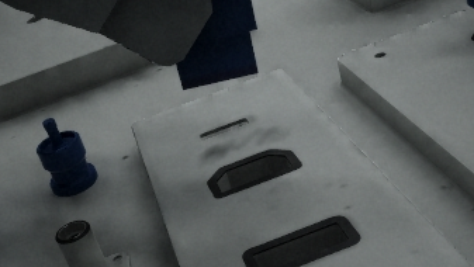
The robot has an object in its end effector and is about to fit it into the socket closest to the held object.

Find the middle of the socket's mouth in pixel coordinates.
(251, 170)
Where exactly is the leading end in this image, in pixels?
(220, 75)
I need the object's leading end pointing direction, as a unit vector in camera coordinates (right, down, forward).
[0.22, 0.84, 0.50]
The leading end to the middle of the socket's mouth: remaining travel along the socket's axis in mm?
26.1 mm
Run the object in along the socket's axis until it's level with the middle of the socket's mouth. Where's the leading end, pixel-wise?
(248, 168)
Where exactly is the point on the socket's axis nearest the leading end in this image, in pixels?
(223, 77)
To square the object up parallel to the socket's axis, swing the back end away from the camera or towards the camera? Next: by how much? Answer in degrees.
0 deg
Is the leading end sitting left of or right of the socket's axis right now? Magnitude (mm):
0.6 mm left
